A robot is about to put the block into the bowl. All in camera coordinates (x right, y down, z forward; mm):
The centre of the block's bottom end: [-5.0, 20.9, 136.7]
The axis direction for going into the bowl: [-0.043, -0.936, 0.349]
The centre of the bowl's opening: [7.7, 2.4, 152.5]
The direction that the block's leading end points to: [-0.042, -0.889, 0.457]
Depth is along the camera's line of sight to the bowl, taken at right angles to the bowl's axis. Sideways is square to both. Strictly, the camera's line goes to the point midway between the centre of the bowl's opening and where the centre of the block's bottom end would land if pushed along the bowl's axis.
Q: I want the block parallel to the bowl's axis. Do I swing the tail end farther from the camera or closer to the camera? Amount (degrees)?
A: farther, 7 degrees

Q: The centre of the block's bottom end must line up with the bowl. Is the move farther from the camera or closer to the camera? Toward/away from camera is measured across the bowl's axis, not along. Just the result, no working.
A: farther

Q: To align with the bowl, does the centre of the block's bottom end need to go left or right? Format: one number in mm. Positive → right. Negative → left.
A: 13.4
